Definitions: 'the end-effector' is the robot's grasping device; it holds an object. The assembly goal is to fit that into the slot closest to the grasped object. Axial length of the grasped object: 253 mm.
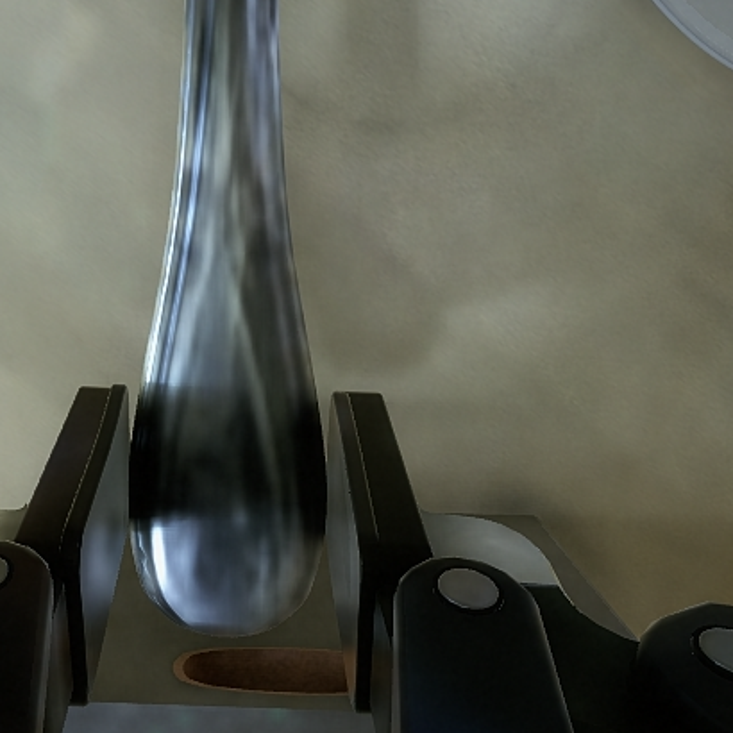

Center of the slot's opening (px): (291, 670)
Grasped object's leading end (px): (224, 634)
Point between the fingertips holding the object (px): (227, 450)
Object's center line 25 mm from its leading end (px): (227, 468)
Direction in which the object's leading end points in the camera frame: [-0.01, 0.99, 0.13]
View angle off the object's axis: 61.0 degrees

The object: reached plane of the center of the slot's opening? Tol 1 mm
No
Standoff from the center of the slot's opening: 6.6 mm
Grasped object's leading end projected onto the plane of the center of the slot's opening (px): (224, 675)

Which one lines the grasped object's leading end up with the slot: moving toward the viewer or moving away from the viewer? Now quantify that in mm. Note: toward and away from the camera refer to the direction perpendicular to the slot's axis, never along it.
Away, 2.0 mm

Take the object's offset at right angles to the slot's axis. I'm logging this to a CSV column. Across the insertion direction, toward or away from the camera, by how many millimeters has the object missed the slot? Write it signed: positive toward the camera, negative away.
2.0

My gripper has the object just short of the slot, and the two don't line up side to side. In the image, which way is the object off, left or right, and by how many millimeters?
Left, 9.8 mm

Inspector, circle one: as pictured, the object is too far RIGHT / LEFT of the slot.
Left

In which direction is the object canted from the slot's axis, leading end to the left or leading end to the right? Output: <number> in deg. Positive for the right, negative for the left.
-0.7

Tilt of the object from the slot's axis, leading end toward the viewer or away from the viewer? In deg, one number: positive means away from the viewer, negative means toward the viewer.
-2.6
